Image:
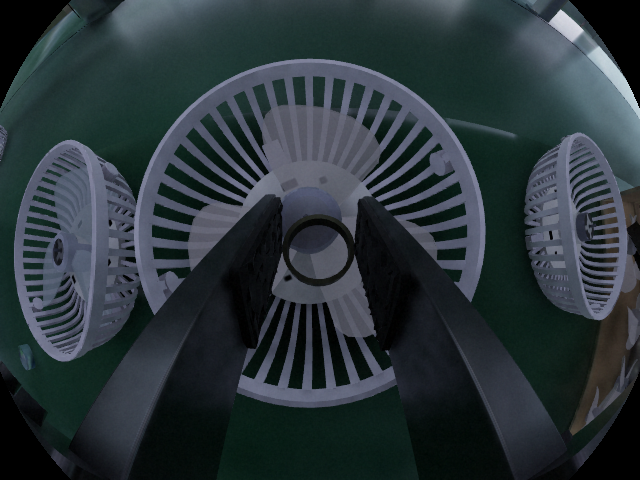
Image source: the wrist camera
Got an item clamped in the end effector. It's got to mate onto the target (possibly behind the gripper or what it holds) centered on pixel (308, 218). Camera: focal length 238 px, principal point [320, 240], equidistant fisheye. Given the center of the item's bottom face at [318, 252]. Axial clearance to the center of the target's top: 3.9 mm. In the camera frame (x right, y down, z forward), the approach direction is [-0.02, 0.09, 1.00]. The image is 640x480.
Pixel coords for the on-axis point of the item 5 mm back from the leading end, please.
[318, 249]
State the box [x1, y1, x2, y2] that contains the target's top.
[276, 186, 340, 251]
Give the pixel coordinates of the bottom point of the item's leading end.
[318, 286]
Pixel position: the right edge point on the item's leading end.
[352, 252]
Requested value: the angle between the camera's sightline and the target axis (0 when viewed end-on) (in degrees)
10
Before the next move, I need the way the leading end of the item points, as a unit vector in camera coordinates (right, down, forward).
[-0.02, 0.31, 0.95]
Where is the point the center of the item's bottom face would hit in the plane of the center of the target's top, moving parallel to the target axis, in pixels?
[318, 252]
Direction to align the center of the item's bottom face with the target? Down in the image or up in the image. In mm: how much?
15 mm up
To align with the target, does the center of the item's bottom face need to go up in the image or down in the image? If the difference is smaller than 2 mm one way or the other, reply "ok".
Up
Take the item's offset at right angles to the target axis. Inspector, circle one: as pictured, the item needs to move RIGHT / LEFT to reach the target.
Left
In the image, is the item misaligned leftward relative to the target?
No
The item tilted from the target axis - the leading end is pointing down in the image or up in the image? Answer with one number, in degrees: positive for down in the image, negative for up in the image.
13
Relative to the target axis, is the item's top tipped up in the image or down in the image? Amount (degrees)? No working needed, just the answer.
13 degrees up
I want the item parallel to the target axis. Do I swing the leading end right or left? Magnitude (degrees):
0 degrees
